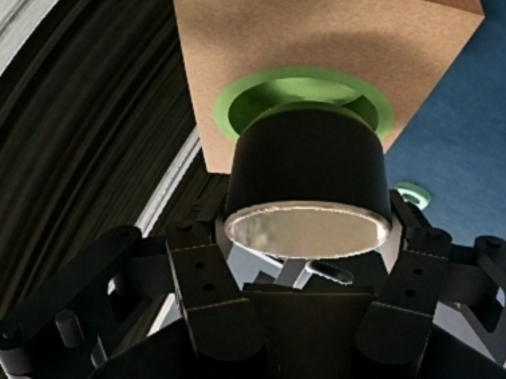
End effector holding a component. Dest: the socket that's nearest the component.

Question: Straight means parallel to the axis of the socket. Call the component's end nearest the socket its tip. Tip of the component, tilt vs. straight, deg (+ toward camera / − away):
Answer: -5°
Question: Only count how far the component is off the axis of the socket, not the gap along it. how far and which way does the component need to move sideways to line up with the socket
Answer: 2.7 mm left
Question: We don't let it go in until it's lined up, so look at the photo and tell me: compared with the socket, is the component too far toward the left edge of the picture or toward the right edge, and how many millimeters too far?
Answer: Toward the right edge, 2.7 mm
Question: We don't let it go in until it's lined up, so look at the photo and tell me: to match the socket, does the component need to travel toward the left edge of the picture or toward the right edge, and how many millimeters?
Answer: Toward the left edge, 2.7 mm
